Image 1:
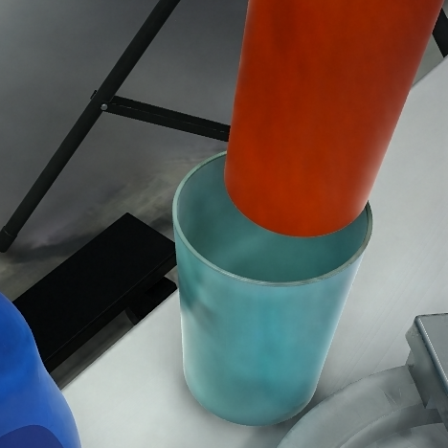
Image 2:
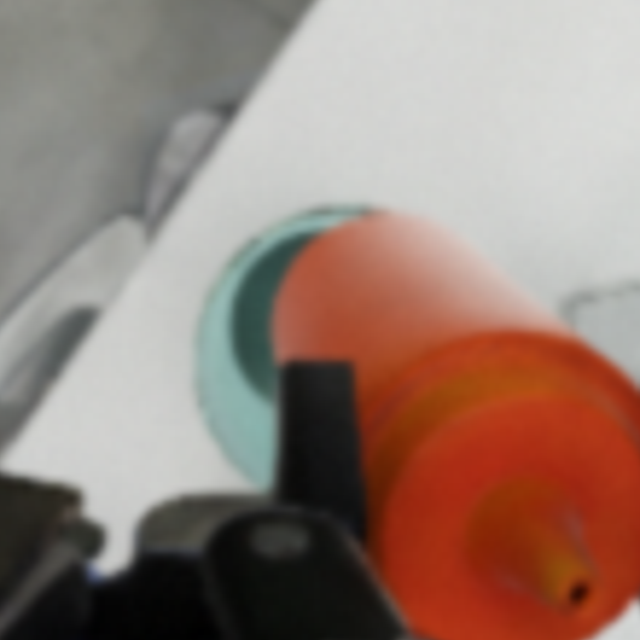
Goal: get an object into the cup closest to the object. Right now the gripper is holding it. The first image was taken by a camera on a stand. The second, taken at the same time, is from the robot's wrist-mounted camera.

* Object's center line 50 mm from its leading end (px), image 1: (338, 16)
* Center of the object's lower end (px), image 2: (387, 326)
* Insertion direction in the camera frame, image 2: [0.04, -0.03, 1.00]
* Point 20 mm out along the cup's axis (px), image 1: (279, 146)
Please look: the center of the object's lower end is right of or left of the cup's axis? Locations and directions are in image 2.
Right
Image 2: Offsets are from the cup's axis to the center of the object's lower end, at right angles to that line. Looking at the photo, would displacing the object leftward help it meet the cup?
Yes
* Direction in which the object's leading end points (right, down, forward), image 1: [0.04, 0.59, 0.81]
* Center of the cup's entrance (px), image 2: (350, 363)
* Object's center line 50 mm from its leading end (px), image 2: (446, 416)
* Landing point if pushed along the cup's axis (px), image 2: (384, 323)
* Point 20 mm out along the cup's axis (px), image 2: (359, 379)
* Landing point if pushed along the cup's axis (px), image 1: (293, 194)
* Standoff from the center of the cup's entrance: 4.4 mm
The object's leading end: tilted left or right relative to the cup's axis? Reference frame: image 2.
Left
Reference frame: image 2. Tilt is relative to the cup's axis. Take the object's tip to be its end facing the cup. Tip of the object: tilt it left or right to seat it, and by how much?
Right by 3°
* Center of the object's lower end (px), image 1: (295, 181)
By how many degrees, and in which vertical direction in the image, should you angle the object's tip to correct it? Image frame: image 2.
7° down
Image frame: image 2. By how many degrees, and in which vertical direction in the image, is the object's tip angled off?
7° up
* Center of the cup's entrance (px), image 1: (270, 209)
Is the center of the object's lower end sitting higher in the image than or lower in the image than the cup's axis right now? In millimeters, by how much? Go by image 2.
Higher, 5.9 mm
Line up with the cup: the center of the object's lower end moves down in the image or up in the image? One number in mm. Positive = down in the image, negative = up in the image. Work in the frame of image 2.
+5.9
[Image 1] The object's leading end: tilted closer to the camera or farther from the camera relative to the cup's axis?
Farther
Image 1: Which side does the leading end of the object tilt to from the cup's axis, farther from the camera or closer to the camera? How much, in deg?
Farther, 7°
